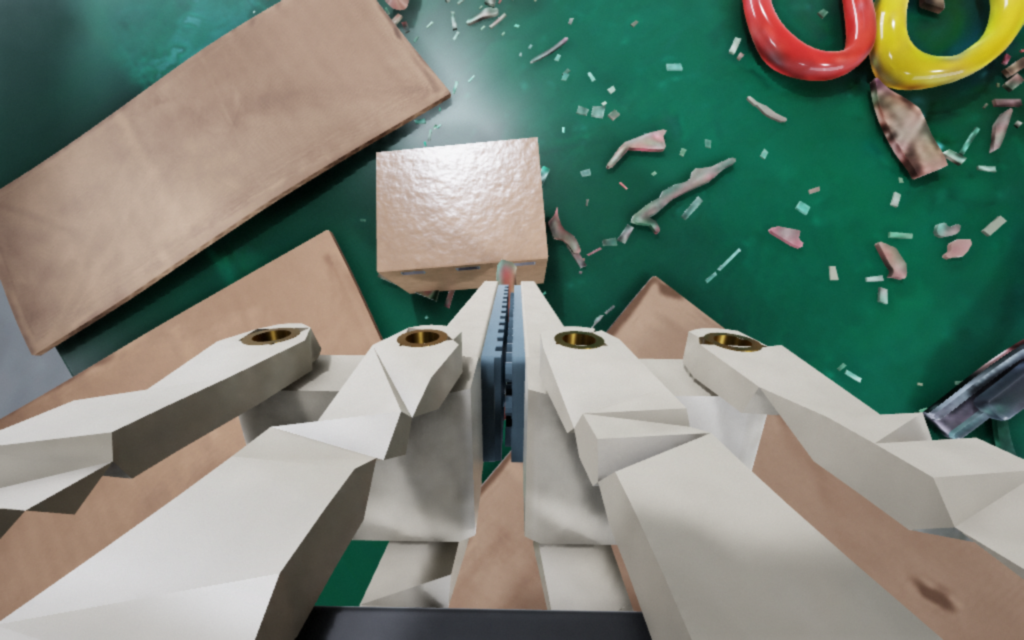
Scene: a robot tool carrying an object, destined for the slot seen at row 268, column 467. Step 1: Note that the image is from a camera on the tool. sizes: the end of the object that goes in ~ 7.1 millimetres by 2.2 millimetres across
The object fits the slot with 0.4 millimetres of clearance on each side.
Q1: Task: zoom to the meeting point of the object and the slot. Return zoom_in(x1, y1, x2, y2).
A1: zoom_in(440, 180, 590, 330)
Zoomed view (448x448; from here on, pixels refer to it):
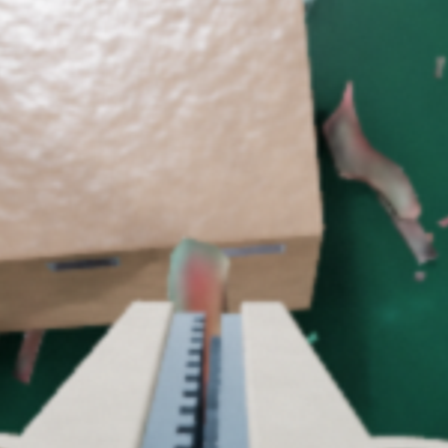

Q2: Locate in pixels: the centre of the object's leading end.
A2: [195, 239]

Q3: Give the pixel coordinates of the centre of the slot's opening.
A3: [83, 264]

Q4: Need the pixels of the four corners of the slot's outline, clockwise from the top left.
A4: [48, 263], [113, 258], [117, 265], [53, 270]

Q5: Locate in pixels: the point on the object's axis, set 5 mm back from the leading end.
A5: [197, 281]

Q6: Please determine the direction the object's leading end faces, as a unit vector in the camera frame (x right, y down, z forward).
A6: [-0.05, -0.97, 0.24]

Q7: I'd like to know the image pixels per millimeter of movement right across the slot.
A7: 8.2

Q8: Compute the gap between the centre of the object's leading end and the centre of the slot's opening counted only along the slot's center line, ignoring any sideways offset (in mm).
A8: 1.5 mm

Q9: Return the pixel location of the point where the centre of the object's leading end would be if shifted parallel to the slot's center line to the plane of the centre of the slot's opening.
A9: [195, 227]

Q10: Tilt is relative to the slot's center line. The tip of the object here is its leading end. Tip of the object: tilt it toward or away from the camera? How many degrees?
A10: Toward, 4.8°

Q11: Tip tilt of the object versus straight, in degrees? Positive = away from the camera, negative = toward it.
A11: +4.8°

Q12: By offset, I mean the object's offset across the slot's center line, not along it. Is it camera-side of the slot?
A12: Yes.

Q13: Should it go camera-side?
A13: No.

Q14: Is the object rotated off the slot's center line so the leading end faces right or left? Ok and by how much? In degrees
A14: Right, 1.4°
